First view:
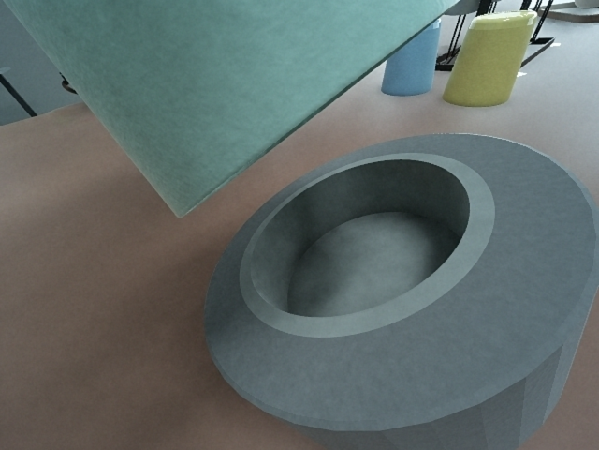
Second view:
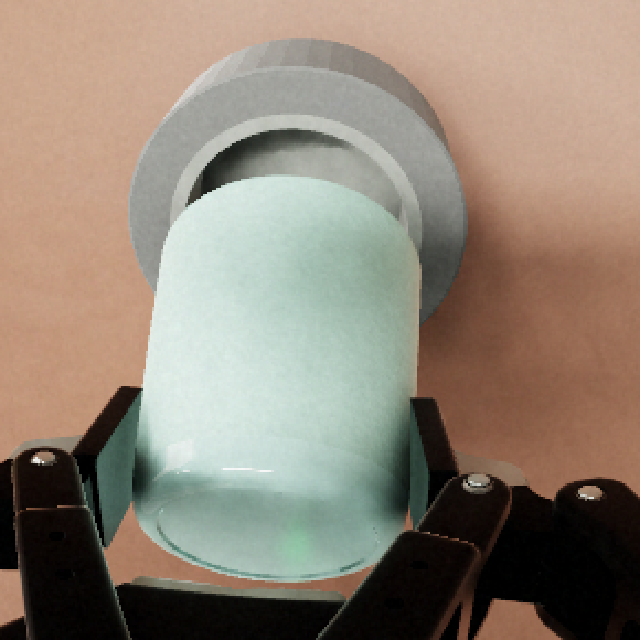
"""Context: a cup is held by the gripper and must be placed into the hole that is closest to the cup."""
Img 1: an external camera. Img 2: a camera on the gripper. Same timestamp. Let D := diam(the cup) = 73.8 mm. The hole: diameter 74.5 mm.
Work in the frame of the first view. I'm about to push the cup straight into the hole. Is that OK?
No. Swing the cup's back end 8° to the right and 11° nearer to the camera, pivoting on its leading end. Move the cup 1 mm to the left and 4 mm further from the camera. Then push it straight in.
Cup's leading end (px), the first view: (298, 128)
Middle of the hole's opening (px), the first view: (339, 218)
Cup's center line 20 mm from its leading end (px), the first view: (248, 53)
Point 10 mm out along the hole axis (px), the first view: (328, 196)
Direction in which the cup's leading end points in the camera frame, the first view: [0.58, 0.75, 0.31]
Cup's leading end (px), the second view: (290, 279)
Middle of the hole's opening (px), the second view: (294, 235)
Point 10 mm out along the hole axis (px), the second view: (292, 249)
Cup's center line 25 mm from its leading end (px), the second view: (283, 345)
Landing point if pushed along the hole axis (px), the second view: (298, 224)
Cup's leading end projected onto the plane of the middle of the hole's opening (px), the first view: (344, 223)
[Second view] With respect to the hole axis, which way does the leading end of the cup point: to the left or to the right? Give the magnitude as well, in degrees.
Left, 3°
